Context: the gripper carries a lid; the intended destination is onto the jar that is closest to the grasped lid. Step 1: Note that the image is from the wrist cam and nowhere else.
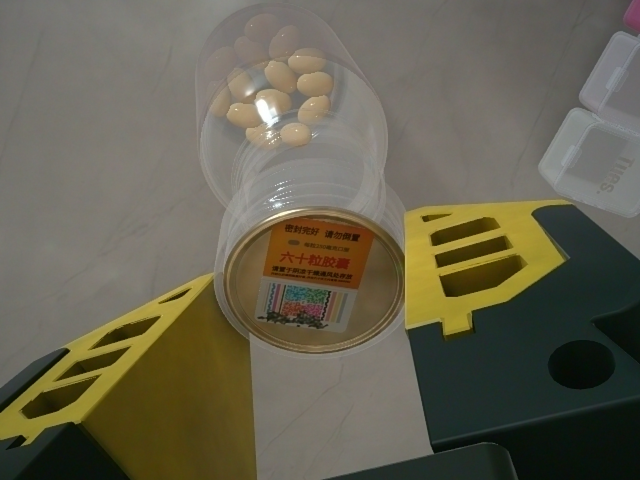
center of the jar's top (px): (313, 204)
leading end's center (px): (315, 241)
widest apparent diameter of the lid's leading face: 190 px
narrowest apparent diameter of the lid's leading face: 155 px
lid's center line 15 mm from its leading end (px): (316, 287)
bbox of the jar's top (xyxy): [239, 135, 386, 267]
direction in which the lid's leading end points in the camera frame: [-0.02, -0.57, 0.82]
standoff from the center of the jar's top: 15.5 mm
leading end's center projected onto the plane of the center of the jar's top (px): (304, 206)
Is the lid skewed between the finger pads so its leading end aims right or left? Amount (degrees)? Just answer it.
left, 1°
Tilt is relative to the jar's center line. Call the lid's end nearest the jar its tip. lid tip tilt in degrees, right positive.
9
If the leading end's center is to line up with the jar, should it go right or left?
right
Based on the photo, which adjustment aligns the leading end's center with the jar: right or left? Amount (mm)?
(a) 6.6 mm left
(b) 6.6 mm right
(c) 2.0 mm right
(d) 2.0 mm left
c
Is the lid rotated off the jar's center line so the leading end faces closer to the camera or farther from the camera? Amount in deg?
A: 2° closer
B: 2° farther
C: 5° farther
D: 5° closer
A
